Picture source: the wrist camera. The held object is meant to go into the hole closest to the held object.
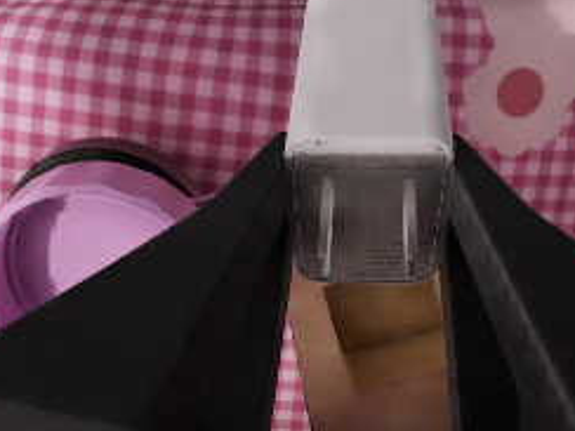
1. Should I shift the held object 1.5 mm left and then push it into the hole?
No. That move goes the wrong way. Swing the held object's back end 8 deg left and 29 deg away from the camera, pivoting on its leading end. Roll it 15 deg counterclockwise, as seen from its back end. Move the held object 1.5 mm right. Then guide it straight in.
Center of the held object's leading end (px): (367, 198)
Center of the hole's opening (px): (397, 316)
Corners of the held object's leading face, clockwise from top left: (319, 126), (417, 128), (426, 284), (304, 282)
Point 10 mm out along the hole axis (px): (390, 280)
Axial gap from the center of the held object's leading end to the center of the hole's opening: 30.5 mm
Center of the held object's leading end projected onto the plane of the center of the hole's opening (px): (390, 316)
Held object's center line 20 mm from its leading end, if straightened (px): (350, 110)
